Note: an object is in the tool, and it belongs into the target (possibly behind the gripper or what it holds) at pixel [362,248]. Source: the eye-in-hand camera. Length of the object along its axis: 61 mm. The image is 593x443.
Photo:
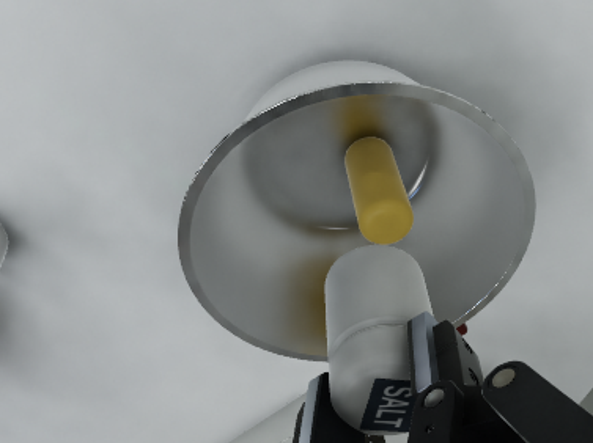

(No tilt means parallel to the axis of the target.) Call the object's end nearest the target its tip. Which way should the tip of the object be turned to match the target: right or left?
Left
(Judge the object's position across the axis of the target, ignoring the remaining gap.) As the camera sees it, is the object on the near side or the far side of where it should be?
the near side
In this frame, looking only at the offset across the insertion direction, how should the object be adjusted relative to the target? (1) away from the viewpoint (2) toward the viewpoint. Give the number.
1
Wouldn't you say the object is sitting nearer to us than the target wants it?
Yes
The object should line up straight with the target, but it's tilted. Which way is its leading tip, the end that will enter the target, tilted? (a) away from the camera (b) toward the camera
a
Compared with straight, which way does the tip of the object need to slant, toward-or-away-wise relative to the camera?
Toward the camera
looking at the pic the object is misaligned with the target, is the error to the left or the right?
to the right
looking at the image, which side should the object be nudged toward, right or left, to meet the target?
left
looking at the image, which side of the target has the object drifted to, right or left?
right
